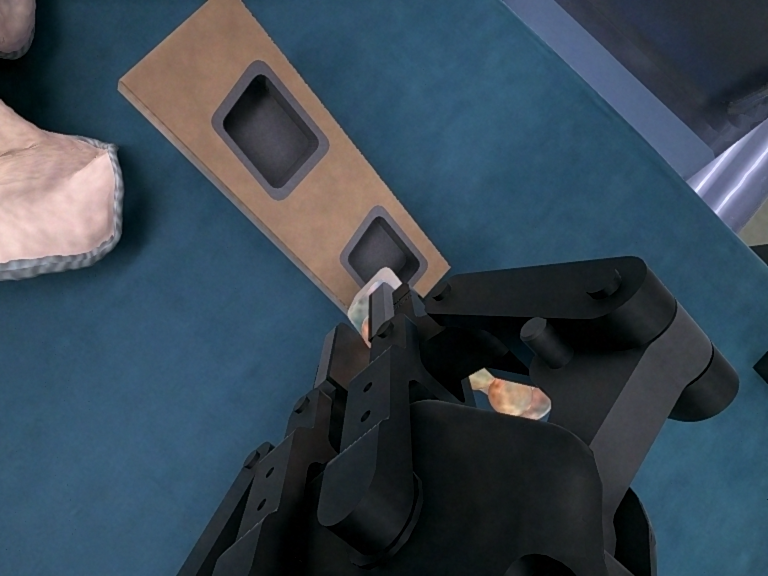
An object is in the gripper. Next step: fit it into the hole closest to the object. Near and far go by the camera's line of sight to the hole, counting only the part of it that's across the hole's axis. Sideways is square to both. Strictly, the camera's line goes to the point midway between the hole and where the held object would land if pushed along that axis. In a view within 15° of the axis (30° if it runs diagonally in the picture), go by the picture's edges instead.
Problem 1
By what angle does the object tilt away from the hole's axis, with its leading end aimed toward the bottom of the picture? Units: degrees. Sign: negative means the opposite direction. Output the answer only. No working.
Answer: -16.6
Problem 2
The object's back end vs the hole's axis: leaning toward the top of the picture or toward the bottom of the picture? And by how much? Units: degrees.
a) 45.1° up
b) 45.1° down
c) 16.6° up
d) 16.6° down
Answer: d
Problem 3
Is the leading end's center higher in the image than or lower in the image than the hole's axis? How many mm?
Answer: lower, 15.2 mm
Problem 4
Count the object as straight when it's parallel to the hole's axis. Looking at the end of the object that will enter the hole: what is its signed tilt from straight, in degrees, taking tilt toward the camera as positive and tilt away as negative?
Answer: -28.4°
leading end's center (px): [388, 307]
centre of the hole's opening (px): [382, 261]
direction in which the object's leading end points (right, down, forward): [0.09, -0.28, 0.95]
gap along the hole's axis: 10.9 mm
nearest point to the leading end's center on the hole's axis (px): [395, 267]
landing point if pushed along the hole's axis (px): [376, 300]
